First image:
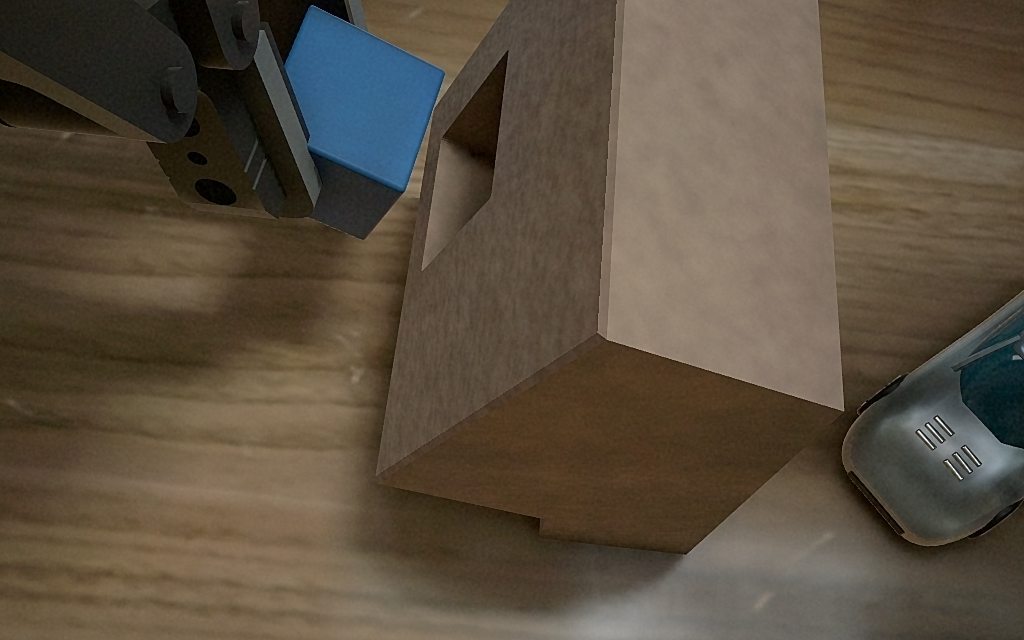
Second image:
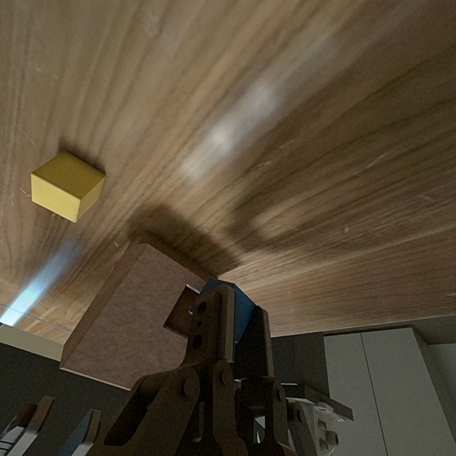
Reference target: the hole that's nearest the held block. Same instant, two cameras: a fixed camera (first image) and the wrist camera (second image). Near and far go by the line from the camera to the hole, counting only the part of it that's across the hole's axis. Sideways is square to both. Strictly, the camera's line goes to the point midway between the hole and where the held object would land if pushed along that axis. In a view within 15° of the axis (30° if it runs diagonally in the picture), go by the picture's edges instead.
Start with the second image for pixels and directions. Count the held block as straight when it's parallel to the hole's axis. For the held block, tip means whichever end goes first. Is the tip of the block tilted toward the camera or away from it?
toward

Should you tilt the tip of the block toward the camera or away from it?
away

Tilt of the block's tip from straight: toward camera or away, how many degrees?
Toward, 7°

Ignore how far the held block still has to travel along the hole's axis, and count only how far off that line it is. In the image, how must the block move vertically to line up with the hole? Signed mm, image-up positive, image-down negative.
-11.1 mm

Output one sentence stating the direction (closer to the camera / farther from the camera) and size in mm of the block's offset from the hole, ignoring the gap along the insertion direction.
The block is 5.6 mm farther from the camera.

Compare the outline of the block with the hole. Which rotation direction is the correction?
Counterclockwise
